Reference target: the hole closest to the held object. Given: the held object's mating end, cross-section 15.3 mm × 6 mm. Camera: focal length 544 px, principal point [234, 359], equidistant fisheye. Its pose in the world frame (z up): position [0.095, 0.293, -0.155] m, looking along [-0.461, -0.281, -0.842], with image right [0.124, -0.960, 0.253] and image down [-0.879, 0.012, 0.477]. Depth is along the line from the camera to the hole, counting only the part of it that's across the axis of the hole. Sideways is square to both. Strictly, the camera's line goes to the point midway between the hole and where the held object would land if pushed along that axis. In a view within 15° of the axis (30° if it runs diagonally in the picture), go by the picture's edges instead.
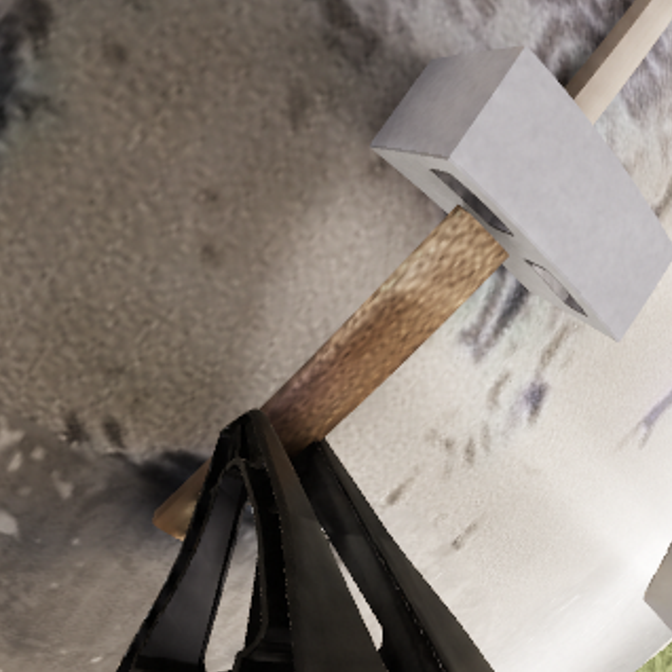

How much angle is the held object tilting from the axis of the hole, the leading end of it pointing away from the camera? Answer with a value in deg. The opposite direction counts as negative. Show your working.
If it were straight, the held object would be seen about 79° from end-on
It's seen about 89° from end-on
Its back end leans 89 - 79 = 10° away from the camera, so its leading end points toward the camera
Final answer: -10

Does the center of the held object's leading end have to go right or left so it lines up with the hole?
Left

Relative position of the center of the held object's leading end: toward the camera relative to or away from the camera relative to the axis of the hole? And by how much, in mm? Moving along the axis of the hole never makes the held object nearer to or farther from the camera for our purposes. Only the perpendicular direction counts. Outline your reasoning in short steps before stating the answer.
Leading end at [485, 229], hole at [474, 202]
Gap along the axis ≈ 2.3 mm
Pushed straight in, it lands at [491, 221]
Its miss has a component of 4.6 px away from the camera
Scale that way ≈ 0.99 px/mm
Offset = 4.6 / 0.99 = 4.6 mm
Final answer: Away, 4.6 mm

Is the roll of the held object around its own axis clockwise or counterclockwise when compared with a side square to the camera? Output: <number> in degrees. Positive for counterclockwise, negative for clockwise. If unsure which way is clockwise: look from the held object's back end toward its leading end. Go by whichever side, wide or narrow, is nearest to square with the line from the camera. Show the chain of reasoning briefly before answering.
Across its leading end, its midline runs from [461, 206] to [506, 252]
Square to the camera, that would run from [458, 204] to [511, 256]
So it's rolled about 30° clockwise
Final answer: -30

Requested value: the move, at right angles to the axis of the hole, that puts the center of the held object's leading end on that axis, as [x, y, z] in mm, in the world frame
[3.2, 6.0, 0.2]

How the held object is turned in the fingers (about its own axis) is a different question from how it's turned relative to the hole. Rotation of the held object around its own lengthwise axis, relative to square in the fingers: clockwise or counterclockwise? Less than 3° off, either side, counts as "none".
Counterclockwise

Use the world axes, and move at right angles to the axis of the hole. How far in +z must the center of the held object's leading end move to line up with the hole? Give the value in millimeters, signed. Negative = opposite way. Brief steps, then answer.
Move right ≈ -5.0 mm, along [-0.35, -0.67, 0.66]
Move away from the camera ≈ -4.6 mm, along [-0.31, -0.58, -0.76]
z: -5.0 × 0.66 + -4.6 × -0.76 = 0.2 mm
Final answer: +0.2

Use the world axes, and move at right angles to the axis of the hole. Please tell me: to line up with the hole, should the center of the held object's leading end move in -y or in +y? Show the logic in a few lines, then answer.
Move right ≈ -5.0 mm, along [-0.35, -0.67, 0.66]
Move away from the camera ≈ -4.6 mm, along [-0.31, -0.58, -0.76]
y: -5.0 × -0.67 + -4.6 × -0.58 = 6.0 mm
Final answer: +y
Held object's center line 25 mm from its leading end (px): [404, 313]
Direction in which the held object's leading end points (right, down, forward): [0.60, -0.67, -0.45]
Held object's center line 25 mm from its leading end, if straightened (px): [415, 326]
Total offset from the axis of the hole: 6.8 mm
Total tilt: 12°
